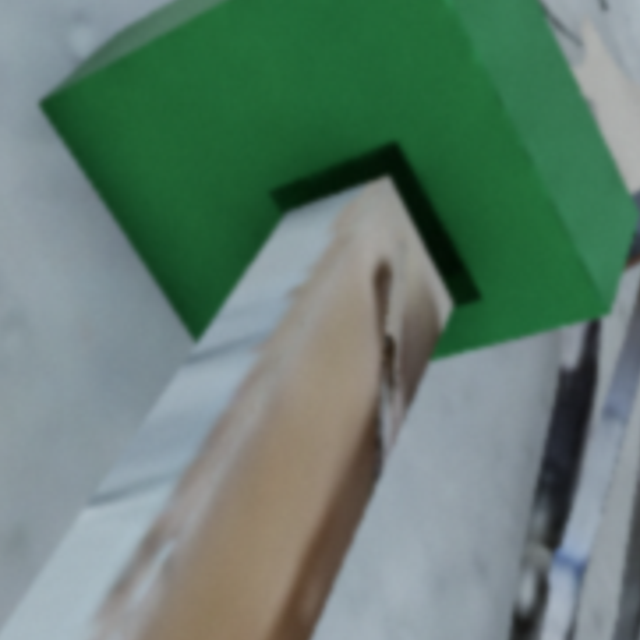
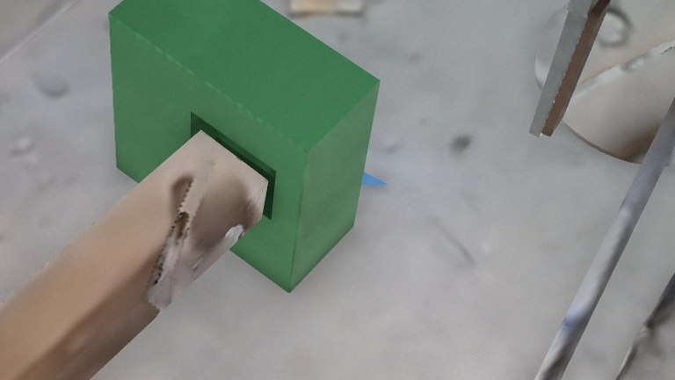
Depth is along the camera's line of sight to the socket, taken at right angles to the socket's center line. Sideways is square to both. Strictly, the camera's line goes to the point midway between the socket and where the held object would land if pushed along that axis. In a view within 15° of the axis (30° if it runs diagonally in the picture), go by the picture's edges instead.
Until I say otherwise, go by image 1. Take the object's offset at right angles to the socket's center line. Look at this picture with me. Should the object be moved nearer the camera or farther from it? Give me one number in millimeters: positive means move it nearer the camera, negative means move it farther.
+2 mm

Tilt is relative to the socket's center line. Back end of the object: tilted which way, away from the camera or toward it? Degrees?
Toward the camera, 3°

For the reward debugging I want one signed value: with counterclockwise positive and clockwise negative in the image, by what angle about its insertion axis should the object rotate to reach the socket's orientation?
2°

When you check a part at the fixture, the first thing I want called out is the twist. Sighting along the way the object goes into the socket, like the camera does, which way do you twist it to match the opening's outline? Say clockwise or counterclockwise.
counterclockwise

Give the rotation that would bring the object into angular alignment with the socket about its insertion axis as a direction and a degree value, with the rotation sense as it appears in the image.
anticlockwise 2 deg
